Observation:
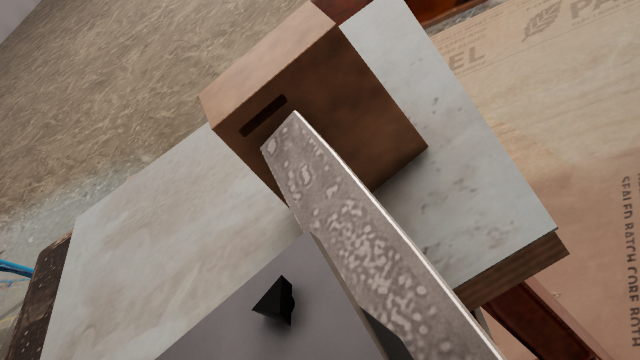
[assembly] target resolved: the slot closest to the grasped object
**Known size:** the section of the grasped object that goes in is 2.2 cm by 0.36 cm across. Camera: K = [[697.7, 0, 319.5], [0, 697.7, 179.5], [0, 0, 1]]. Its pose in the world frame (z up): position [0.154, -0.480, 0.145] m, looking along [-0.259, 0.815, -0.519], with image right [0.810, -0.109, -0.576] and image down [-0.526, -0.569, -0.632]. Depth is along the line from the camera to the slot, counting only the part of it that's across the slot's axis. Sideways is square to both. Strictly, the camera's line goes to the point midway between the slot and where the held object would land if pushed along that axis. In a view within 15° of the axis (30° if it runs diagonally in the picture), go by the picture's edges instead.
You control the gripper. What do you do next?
Swing the grasped object's back end 3° left and 13° closer to the camera, pivoting on its leading end. Turn it 10° clockwise, as seen from its back end. Move the grasped object 2 mm left. Then slide it straight in.

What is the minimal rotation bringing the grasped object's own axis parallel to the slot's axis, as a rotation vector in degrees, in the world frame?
[-13, -3, -1]

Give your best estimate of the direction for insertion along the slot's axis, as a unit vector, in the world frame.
[-0.21, 0.98, 0.00]

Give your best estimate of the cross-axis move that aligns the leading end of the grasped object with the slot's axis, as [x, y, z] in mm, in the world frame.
[-2.4, -0.5, 0.2]
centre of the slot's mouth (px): [263, 115]
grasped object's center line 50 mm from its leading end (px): [338, 214]
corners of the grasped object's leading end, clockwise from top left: [294, 109], [299, 113], [264, 152], [258, 149]
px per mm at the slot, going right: 2.6
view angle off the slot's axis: 25°
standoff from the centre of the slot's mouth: 19 mm
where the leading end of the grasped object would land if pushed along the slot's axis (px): [268, 112]
